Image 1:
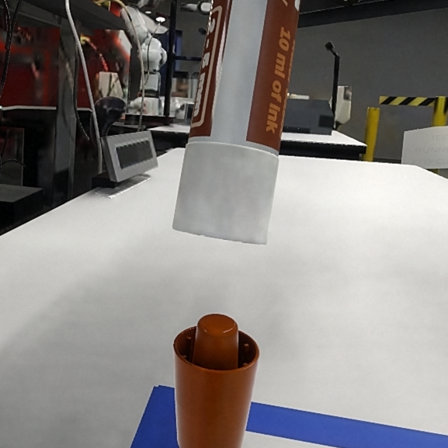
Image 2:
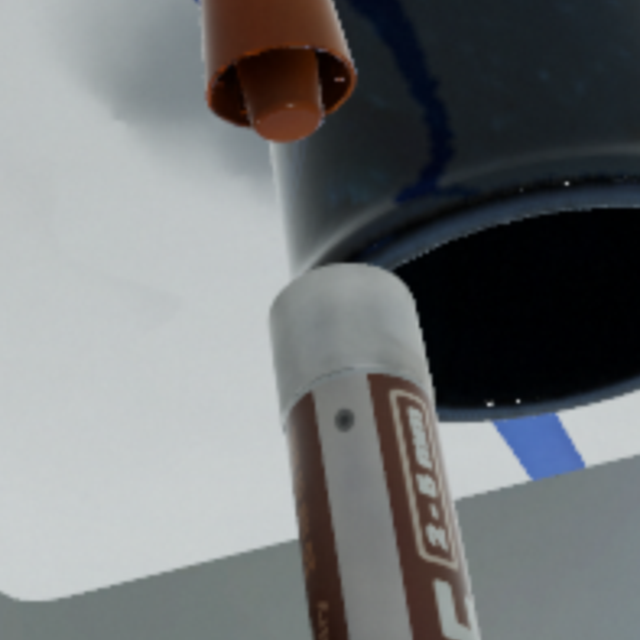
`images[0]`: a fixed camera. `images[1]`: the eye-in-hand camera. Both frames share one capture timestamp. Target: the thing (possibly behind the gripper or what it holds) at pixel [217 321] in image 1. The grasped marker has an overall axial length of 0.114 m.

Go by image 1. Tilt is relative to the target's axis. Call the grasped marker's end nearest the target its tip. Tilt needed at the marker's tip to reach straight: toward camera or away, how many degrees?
Away, 16°
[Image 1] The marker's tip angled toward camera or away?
toward
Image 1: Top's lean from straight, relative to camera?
16° away from the camera.
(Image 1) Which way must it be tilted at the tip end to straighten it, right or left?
right
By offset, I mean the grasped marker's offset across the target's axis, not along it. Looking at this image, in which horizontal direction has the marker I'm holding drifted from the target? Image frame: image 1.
To the left.
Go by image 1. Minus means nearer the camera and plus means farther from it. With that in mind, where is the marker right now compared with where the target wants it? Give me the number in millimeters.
-9.5 mm
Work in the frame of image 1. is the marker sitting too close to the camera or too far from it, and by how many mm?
too close to the camera, 9.5 mm
